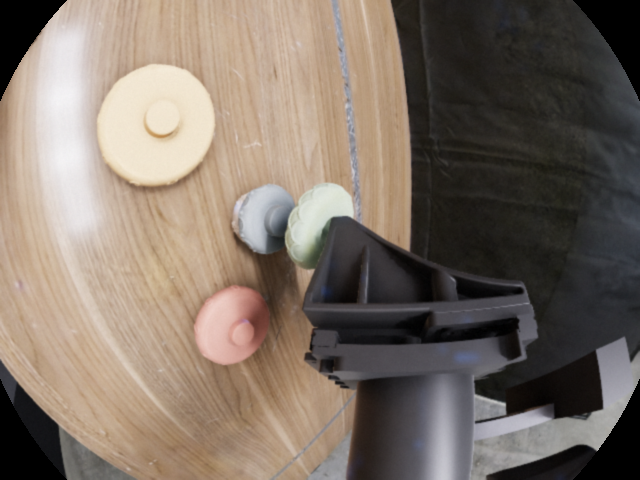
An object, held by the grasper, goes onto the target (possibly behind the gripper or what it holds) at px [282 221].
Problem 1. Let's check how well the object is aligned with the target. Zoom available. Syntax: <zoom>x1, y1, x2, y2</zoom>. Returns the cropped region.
<zoom>250, 160, 370, 280</zoom>
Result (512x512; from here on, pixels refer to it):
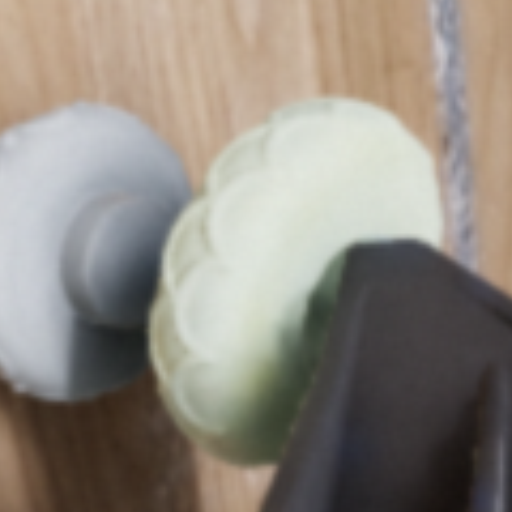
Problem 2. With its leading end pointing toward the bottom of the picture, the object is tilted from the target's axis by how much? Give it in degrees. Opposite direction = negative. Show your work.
Leading end at x=274, y=272
10 mm back along its center line: x=316, y=291
If it were straight, that would be at x=317, y=279
The difference has a component of 11.5 px toward the bottom of the picture
At about 5.76 px/mm, that's 11.5 / 5.76 = 2.0 mm
Its tail end leans asin(2.0 / 10) = 12° that way, so its leading end points toward the top of the picture
=> -12
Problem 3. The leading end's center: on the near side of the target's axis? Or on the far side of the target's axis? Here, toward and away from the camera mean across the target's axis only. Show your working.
Leading end at x=274, y=272, target at x=139, y=263
Gap along the axis ≈ 29.6 mm
Pushed straight on, it lands at x=161, y=253
Its miss has a component of 20.0 px to the far side
Scale that way ≈ 3.72 px/mm
Offset = 20.0 / 3.72 = 5.4 mm
=> Far side
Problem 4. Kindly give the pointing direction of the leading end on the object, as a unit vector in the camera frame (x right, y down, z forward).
[-0.76, -0.37, 0.54]
